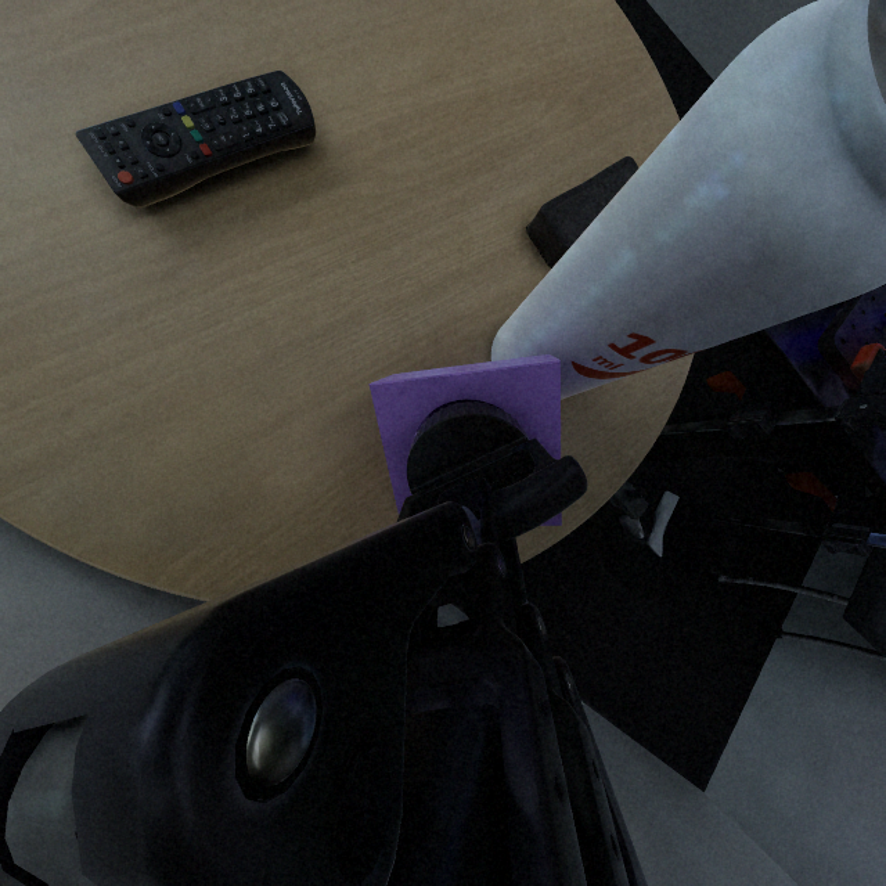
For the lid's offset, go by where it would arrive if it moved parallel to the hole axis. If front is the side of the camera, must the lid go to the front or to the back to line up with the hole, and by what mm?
To the back, 2.3 mm.

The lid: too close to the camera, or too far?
Too close

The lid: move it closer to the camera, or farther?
Farther

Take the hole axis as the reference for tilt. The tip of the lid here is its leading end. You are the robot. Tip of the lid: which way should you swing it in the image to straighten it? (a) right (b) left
a
